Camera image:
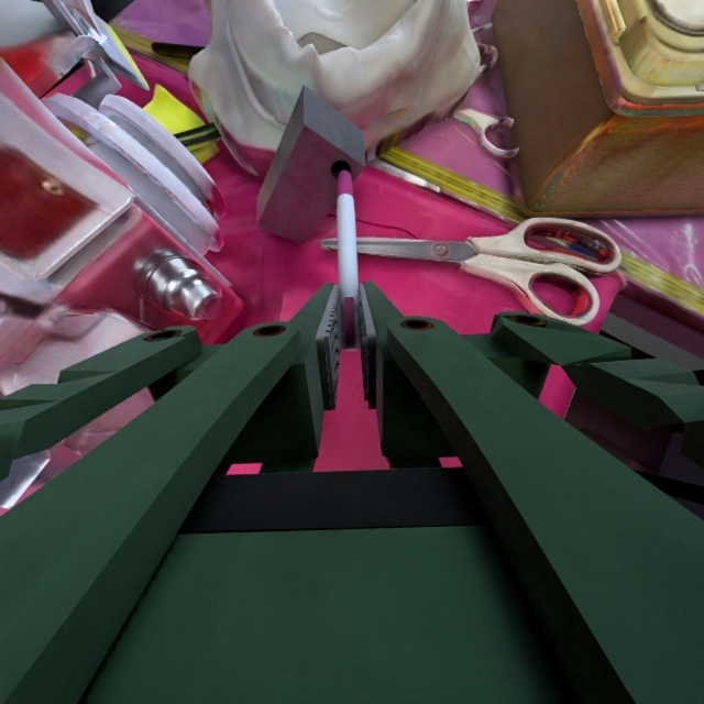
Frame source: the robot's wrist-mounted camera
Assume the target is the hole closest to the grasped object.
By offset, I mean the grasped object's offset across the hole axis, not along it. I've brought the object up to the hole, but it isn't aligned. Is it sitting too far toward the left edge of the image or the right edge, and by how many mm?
The right edge, 2 mm
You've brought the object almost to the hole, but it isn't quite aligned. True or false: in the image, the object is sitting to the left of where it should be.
False
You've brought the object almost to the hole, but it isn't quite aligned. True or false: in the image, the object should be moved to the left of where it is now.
True
